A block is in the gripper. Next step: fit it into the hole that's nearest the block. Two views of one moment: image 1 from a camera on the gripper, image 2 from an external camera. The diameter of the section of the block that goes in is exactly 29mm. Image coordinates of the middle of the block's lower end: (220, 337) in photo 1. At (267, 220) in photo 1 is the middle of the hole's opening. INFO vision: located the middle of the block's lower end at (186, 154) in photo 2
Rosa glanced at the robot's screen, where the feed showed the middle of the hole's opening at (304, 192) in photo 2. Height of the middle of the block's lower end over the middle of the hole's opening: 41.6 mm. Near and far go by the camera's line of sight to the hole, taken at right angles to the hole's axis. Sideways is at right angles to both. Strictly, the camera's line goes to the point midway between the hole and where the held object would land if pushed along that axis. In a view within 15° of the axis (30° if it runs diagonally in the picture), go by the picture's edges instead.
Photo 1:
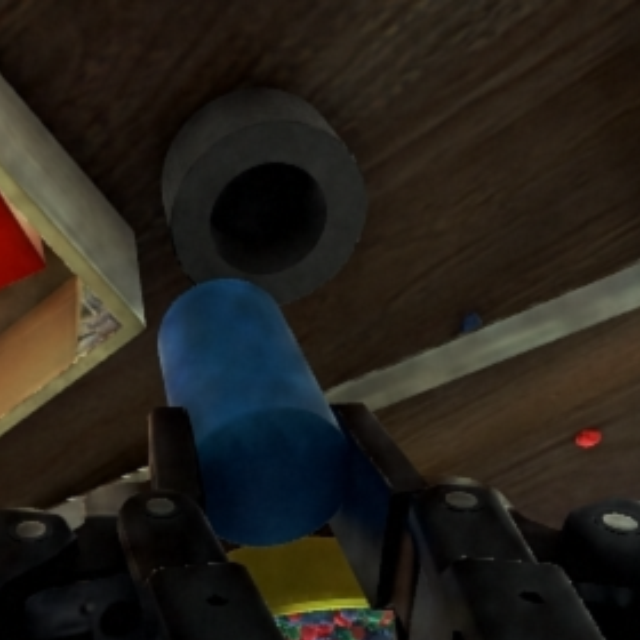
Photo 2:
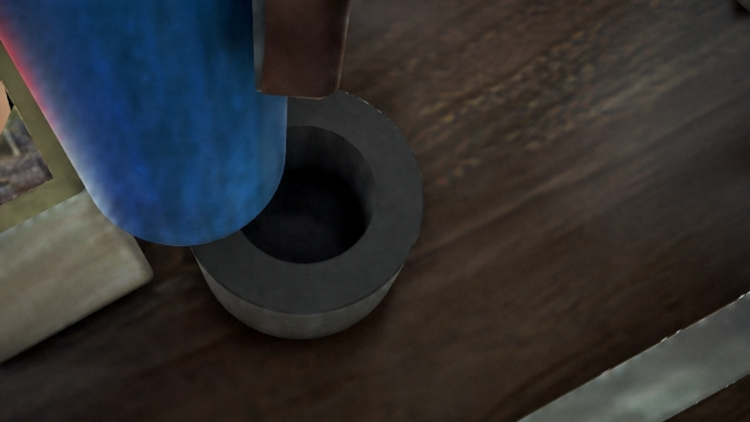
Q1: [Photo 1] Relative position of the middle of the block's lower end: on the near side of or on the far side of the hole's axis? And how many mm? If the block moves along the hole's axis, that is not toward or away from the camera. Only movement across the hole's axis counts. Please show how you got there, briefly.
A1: Photo 1: leading end at (220, 337), hole at (267, 220)
Photo 2: leading end at (186, 154), hole at (304, 192)
Let g be the gap along the axis, d the offset away from photo 1's camera, and s the offset to the right in photo 1
s ≈ -19.6 mm
In photo 1 it looks 18.8 mm out along the axis: 0.4 g + 0.91 d + 0.09 s = 18.8
In photo 2 it looks 4.6 mm out along the axis: 0.33 g - 0.9 d + 0.28 s = 4.6
Solving: g = 41.9 mm, d = 4.2 mm
=> 4.2 mm to the far side
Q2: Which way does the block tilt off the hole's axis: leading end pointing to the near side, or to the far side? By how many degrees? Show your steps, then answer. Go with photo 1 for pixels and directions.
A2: If it were straight, the block would be seen about 29° from end-on
It's seen about 26° from end-on
Its tail end leans 29 - 26 = 3° to the near side, so its leading end points to the far side
=> 3° to the far side
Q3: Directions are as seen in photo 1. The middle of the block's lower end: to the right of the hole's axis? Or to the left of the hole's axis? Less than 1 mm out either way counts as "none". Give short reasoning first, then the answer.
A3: Leading end at (220, 337), hole at (267, 220)
Gap along the axis ≈ 41.6 mm
Pushed straight in, it lands at (201, 264)
Its miss has a component of 77.4 px left
Scale that way ≈ 3.95 px/mm
Offset = 77.4 / 3.95 = 19.6 mm
=> Left
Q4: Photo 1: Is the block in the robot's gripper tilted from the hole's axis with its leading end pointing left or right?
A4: Left
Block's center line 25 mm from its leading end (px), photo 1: (237, 388)
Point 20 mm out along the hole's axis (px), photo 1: (281, 251)
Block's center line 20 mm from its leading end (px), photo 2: (168, 81)
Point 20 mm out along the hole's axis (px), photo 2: (306, 155)
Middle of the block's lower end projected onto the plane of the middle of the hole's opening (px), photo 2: (213, 234)
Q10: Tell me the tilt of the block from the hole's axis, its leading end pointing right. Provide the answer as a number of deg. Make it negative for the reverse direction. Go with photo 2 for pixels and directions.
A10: -1
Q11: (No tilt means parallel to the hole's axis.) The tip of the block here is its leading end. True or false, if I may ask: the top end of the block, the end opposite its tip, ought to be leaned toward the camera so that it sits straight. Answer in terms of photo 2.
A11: True
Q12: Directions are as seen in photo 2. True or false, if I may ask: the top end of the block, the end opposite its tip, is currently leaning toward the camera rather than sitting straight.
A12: False
